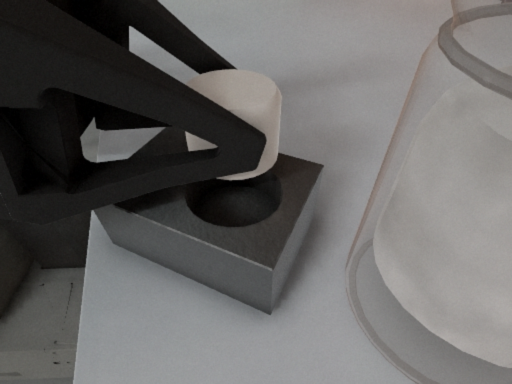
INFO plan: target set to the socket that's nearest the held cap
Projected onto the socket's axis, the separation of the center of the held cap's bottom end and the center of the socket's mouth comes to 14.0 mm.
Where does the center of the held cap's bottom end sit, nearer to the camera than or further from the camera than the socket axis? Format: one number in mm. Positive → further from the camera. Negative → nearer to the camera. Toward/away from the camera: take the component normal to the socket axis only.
9.0
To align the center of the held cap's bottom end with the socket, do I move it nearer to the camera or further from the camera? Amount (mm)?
nearer, 9.0 mm
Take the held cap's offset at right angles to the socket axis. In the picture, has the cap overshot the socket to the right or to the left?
It has overshot to the right.
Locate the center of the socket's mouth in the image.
(233, 190)
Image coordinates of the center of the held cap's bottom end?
(233, 152)
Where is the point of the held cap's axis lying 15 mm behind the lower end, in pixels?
(231, 121)
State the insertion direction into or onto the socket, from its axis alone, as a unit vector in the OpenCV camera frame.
[0.01, 0.71, 0.71]
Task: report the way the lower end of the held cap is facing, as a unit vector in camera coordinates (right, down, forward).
[0.01, 0.72, 0.70]
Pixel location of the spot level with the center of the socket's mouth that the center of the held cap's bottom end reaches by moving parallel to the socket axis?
(235, 176)
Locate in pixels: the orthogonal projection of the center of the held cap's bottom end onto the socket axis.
(231, 165)
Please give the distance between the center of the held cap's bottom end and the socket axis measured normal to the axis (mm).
9.1 mm
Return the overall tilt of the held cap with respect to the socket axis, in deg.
1°
